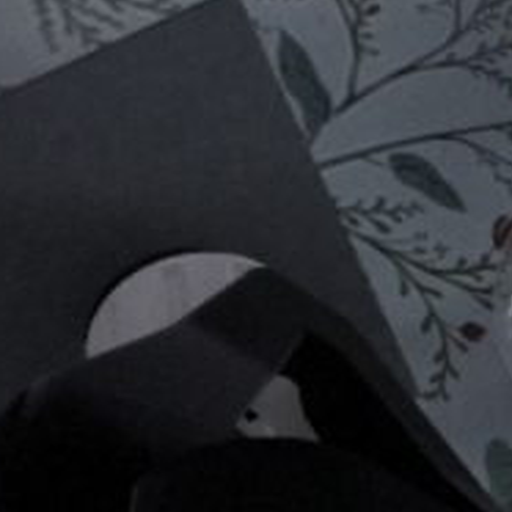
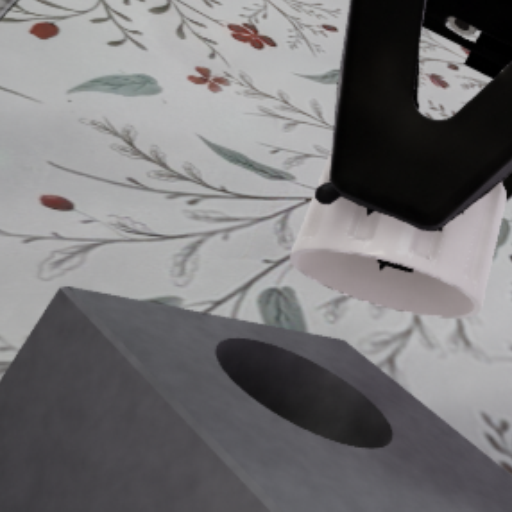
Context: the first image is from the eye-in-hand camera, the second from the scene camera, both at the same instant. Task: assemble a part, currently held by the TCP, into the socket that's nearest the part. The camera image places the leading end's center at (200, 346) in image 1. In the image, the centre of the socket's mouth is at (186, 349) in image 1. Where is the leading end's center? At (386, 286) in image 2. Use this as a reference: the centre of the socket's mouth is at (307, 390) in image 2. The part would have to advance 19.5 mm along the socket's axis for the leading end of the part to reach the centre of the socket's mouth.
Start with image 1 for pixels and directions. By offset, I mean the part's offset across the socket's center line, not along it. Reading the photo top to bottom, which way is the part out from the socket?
Toward the top
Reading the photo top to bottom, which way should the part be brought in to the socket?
Toward the bottom
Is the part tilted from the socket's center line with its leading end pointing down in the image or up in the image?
up
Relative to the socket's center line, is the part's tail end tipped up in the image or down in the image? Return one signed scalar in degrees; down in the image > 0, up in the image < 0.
+26
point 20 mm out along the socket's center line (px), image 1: (198, 382)
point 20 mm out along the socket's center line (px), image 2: (378, 273)
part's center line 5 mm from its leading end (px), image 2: (396, 254)
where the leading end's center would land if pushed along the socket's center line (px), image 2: (314, 404)
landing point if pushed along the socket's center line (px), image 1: (189, 318)
